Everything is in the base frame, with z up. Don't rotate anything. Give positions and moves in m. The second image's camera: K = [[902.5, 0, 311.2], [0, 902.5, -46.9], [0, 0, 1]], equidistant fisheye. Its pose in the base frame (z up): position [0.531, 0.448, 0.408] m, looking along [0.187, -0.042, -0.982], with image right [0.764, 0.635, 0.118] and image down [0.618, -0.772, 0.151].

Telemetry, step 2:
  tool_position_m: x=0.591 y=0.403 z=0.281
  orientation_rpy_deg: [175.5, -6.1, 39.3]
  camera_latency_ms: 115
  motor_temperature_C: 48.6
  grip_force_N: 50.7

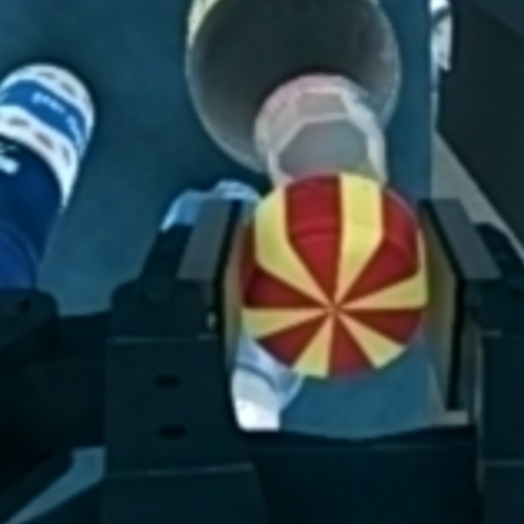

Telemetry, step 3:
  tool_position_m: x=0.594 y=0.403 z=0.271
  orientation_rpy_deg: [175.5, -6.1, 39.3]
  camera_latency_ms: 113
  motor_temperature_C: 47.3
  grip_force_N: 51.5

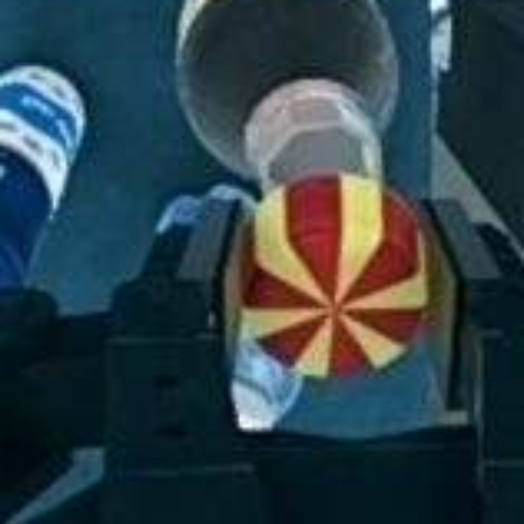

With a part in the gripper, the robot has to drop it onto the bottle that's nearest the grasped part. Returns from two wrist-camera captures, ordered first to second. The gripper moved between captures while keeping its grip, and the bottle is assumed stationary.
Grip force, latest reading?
51.5 N
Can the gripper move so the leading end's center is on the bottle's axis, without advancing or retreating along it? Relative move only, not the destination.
x=0.000 y=0.003 z=0.000
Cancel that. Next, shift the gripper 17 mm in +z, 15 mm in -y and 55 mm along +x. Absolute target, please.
x=0.649 y=0.388 z=0.288
